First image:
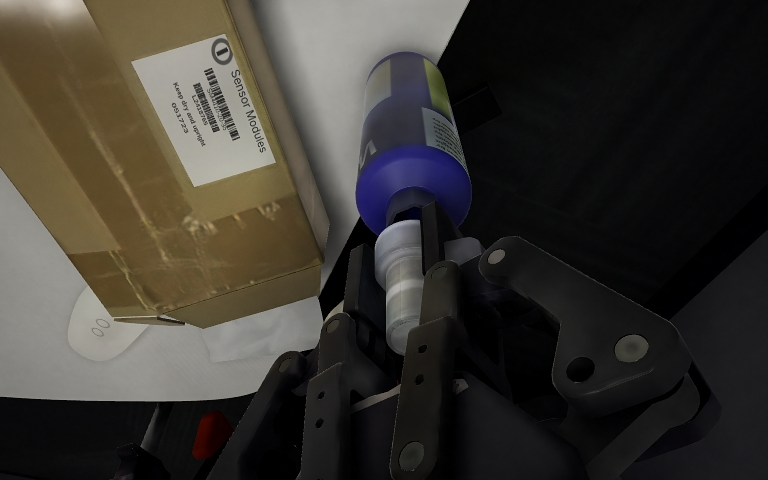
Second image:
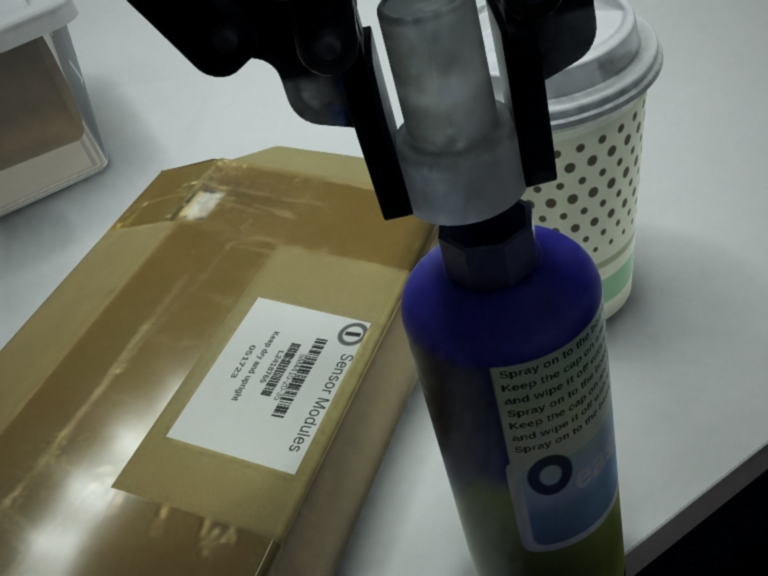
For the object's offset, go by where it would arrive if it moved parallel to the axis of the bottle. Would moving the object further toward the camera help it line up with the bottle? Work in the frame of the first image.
Yes
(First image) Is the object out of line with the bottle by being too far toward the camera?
No
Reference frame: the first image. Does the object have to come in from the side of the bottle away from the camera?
Yes
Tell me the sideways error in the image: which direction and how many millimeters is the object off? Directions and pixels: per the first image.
Left, 2 mm
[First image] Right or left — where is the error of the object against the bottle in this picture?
Left
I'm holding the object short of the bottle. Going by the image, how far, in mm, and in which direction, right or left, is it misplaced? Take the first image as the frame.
2 mm, left
